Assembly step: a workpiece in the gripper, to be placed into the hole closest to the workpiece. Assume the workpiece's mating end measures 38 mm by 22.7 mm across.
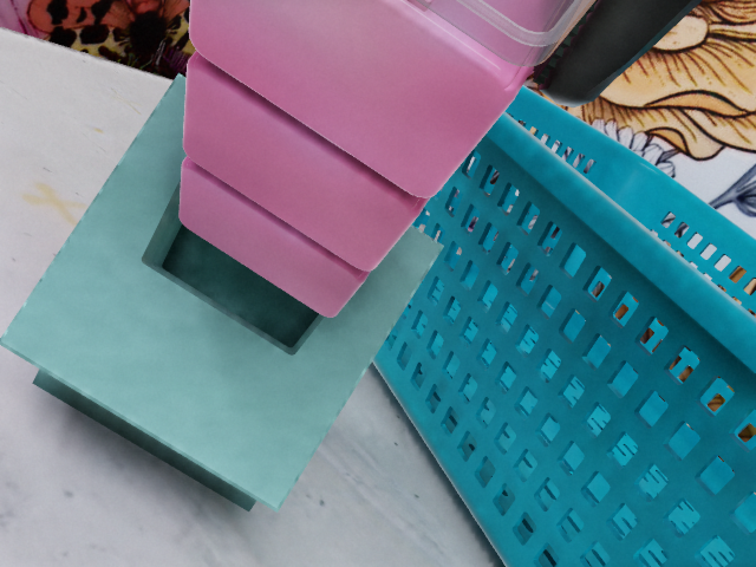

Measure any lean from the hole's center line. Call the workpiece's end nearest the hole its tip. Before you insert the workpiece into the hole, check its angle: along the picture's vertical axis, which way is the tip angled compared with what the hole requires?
Down
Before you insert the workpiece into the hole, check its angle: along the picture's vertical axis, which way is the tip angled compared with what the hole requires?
Down
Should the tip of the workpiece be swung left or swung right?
It should be swung right.
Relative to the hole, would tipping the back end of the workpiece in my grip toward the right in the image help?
No
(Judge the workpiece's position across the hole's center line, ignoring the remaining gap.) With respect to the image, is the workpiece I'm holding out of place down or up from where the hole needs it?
up
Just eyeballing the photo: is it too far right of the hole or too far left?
It's too far right.
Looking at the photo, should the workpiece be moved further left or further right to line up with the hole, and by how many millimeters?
Further left, 7.0 mm
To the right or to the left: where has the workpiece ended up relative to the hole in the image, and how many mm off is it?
To the right, 7.0 mm
